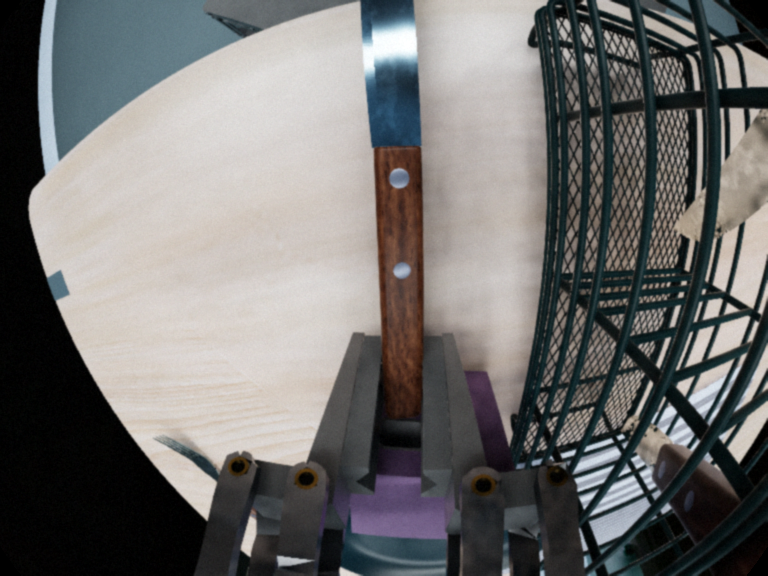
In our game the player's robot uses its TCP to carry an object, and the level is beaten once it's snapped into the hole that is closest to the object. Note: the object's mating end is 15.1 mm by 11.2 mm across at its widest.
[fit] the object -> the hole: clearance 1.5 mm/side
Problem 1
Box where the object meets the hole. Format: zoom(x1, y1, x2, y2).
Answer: zoom(290, 230, 520, 460)
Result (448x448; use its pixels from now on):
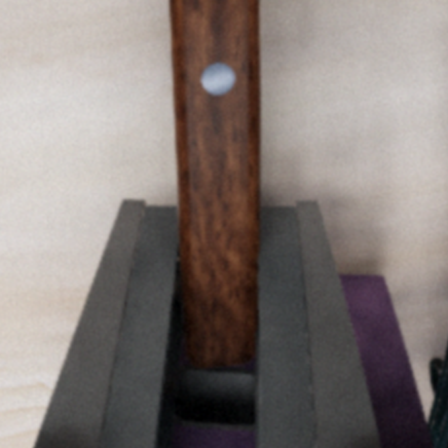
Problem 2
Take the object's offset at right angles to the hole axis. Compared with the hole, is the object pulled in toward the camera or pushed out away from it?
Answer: Pushed out
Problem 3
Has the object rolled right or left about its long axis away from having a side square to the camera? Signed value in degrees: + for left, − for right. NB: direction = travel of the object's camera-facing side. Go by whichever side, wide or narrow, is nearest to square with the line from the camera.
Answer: -5
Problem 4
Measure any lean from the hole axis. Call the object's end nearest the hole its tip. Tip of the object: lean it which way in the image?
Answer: Left
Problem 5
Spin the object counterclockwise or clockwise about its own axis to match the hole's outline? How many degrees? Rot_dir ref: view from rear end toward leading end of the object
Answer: 8° clockwise
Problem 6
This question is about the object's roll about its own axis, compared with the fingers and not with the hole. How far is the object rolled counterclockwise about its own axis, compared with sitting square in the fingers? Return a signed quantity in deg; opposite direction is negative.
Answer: 7
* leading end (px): (220, 356)
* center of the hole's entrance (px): (219, 396)
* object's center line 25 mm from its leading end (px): (219, 261)
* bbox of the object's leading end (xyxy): [187, 340, 253, 372]
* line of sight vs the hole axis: 42°
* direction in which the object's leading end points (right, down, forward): [0.04, 0.93, 0.37]
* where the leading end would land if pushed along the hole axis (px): (219, 359)
